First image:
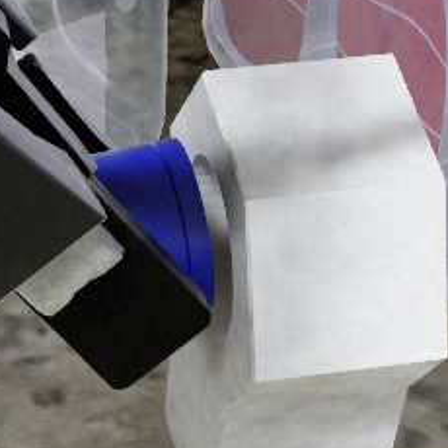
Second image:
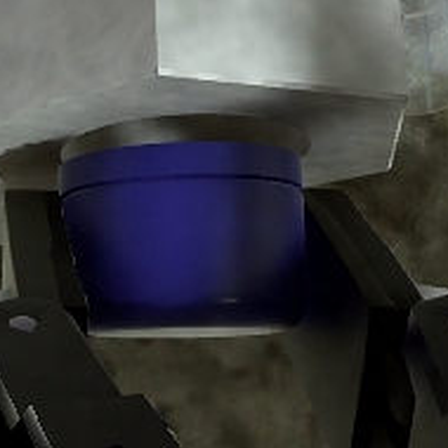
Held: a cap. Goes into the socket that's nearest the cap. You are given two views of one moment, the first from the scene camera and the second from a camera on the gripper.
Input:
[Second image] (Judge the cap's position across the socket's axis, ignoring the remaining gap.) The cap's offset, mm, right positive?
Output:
-0.9 mm
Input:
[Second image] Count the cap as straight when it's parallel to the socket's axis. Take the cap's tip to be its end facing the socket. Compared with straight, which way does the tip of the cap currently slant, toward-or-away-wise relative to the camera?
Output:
Toward the camera
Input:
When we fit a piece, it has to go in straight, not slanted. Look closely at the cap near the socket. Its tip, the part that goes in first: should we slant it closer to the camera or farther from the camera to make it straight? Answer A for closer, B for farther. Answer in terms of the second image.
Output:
B
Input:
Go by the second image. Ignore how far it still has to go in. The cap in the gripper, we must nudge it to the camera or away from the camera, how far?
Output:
Away from the camera, 4.3 mm.
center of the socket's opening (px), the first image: (209, 247)
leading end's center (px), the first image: (190, 225)
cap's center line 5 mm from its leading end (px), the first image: (163, 230)
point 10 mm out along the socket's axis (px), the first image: (154, 253)
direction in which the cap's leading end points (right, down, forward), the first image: [0.95, -0.20, 0.24]
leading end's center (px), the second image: (177, 166)
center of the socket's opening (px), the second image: (183, 152)
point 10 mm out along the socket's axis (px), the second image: (186, 224)
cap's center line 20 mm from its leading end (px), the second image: (184, 317)
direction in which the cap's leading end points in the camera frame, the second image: [-0.01, -0.98, 0.19]
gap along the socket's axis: 3.1 mm
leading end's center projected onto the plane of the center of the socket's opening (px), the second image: (176, 143)
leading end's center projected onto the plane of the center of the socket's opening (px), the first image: (207, 223)
